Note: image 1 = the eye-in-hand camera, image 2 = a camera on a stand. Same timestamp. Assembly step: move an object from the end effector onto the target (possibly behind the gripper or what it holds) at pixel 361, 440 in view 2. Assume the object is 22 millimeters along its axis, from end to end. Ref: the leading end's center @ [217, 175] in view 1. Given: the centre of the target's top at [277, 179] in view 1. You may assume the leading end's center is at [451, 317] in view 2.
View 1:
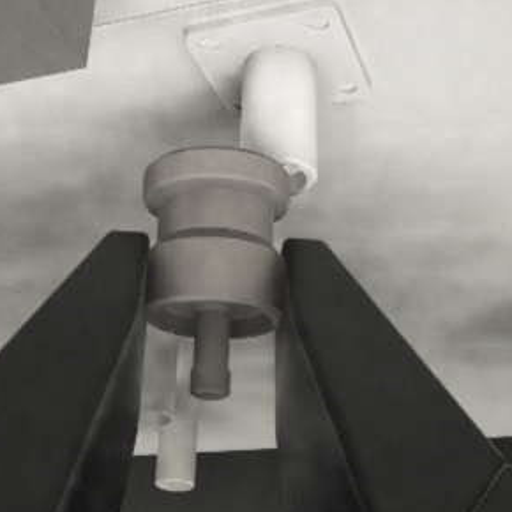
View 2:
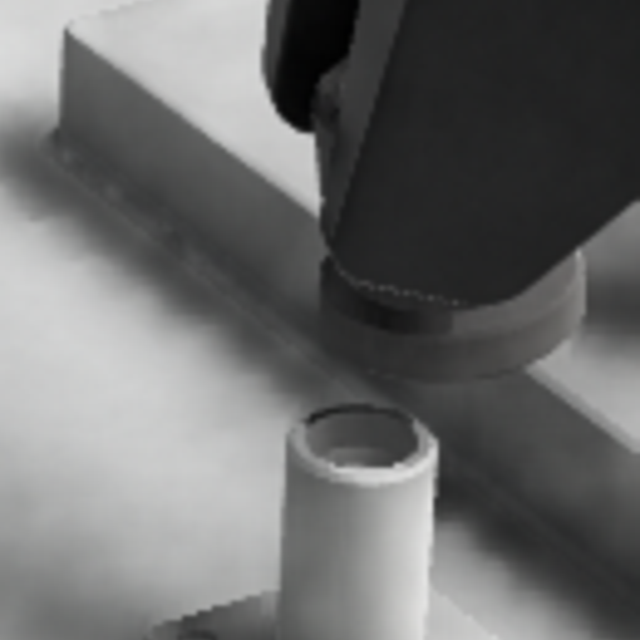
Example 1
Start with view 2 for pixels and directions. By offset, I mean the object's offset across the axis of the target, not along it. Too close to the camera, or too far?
Too far.
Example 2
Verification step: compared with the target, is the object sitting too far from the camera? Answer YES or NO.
YES
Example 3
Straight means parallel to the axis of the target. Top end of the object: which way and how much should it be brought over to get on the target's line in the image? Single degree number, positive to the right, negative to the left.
6°
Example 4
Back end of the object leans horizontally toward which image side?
Left
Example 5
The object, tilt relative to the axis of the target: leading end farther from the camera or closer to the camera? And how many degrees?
farther, 3°
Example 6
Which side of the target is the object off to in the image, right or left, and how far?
Right, 4.5 mm
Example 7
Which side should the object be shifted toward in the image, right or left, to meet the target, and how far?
Left, 4.5 mm
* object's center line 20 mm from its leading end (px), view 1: [210, 372]
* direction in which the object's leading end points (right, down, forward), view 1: [0.06, -0.90, 0.44]
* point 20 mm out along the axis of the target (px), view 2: [381, 123]
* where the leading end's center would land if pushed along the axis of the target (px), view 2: [447, 373]
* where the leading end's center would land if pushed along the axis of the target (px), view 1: [218, 145]
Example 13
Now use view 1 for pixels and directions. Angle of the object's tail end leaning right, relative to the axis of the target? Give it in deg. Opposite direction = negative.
1
